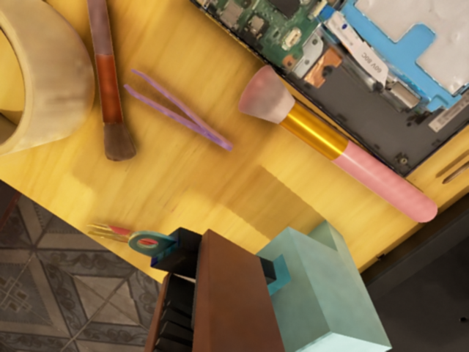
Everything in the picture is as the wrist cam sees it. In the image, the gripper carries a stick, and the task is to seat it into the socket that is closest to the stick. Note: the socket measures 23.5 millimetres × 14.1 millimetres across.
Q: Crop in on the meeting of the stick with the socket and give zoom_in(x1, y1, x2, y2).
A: zoom_in(130, 152, 330, 352)
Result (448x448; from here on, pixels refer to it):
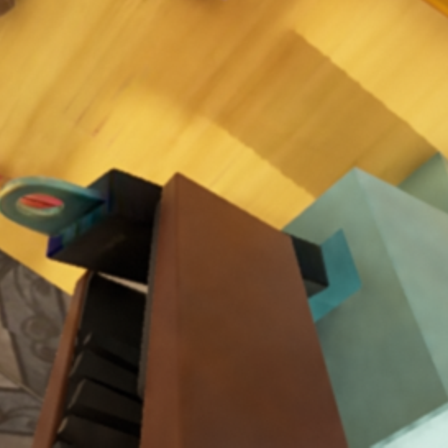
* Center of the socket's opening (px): (313, 285)
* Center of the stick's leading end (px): (297, 283)
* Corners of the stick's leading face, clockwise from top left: (266, 280), (322, 246), (331, 287), (272, 320)
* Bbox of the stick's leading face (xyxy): [266, 246, 331, 320]
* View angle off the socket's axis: 46°
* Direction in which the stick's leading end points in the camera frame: [0.75, 0.43, 0.50]
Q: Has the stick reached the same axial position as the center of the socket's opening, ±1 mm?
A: Yes
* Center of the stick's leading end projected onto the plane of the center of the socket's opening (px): (298, 284)
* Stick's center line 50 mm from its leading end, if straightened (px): (97, 214)
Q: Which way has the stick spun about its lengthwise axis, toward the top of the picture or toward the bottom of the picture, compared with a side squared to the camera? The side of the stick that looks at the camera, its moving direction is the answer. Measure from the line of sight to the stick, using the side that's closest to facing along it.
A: Up
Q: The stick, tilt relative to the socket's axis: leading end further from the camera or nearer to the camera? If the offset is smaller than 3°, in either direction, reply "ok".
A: ok
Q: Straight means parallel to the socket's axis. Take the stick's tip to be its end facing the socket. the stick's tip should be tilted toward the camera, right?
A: yes
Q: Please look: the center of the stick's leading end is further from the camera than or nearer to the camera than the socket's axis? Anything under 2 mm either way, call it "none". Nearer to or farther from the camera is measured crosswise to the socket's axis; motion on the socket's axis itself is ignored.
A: Further
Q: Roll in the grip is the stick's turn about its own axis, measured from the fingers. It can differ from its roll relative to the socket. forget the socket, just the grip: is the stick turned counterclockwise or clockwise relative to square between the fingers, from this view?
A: clockwise
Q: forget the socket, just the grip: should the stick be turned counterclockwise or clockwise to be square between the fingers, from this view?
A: counterclockwise
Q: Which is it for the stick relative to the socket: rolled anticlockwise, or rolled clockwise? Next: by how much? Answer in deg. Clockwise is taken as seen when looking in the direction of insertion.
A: Clockwise, 7°
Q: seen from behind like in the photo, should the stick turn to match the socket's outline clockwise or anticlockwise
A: anticlockwise
